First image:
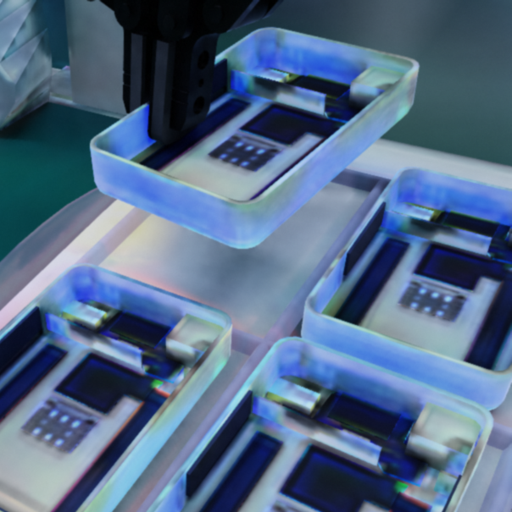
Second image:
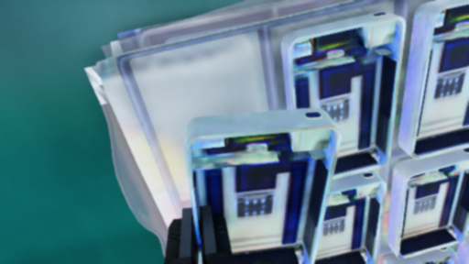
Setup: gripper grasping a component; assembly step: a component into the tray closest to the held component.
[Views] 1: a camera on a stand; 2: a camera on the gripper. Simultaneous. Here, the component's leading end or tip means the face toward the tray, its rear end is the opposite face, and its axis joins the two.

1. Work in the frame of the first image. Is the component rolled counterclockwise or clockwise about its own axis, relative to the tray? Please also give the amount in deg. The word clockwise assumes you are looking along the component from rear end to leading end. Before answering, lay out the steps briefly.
Across its leading end, its midline runs from [183, 125] to [339, 176]
Matched to the tray, that would run from [176, 131] to [346, 169]
So it's rolled about 9° clockwise
Final answer: 9° clockwise
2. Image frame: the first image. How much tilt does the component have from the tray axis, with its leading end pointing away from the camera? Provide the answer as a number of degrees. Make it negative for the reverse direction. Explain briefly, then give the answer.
Leading end at [256, 149]
10 mm back along its center line: [257, 124]
If it were straight, that would be at [258, 124]
The difference has a component of 0.4 px toward the camera
At about 1.37 px/mm, that's 0.4 / 1.37 = 0.3 mm
Its rear end leans asin(0.3 / 10) = 2° that way, so its leading end points away from the camera
Final answer: 2
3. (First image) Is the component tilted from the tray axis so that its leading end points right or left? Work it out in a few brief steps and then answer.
Leading end at [256, 149]
10 mm back along its center line: [257, 124]
If it were straight, that would be at [258, 124]
The difference has a component of 1.1 px left
At about 2.9 px/mm, that's 1.1 / 2.9 = 0.4 mm
Its rear end leans asin(0.4 / 10) = 2° that way, so its leading end points right
Final answer: right
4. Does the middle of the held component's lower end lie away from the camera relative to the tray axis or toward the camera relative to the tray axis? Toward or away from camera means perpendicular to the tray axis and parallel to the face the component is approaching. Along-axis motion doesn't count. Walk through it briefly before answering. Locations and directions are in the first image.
The first image: leading end at [256, 149], tray at [235, 223]
The second image: leading end at [254, 193], tray at [215, 131]
Let g be the gap along the axis, d the offset away from the first image's camera, and s the offset to the right in the first image
s ≈ 6.4 mm
In the first image it looks 26.6 mm out along the axis: 0.82 g + 0.57 d - 0.01 s = 26.6
In the second image it looks 37.9 mm out along the axis: 0.51 g - 0.77 d - 0.39 s = 37.9
Solving: g = 47.2 mm, d = -21.2 mm
Final answer: toward
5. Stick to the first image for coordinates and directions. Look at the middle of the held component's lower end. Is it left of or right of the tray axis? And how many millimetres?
6.4 mm right
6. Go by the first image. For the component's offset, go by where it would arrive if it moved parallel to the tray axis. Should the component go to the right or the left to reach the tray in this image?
The left
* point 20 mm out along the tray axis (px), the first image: [237, 182]
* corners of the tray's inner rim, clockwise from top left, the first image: [75, 271], [214, 138], [380, 179], [263, 338]
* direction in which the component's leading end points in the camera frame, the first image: [0.13, 0.73, 0.67]
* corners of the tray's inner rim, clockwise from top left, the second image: [121, 58], [263, 27], [282, 183], [179, 208]
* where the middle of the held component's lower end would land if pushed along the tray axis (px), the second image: [240, 147]
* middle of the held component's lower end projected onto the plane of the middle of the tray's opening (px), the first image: [249, 254]
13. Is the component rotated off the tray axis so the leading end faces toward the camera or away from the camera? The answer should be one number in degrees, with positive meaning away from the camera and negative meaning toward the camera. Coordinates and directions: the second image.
-2
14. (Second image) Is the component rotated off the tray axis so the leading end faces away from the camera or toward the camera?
toward
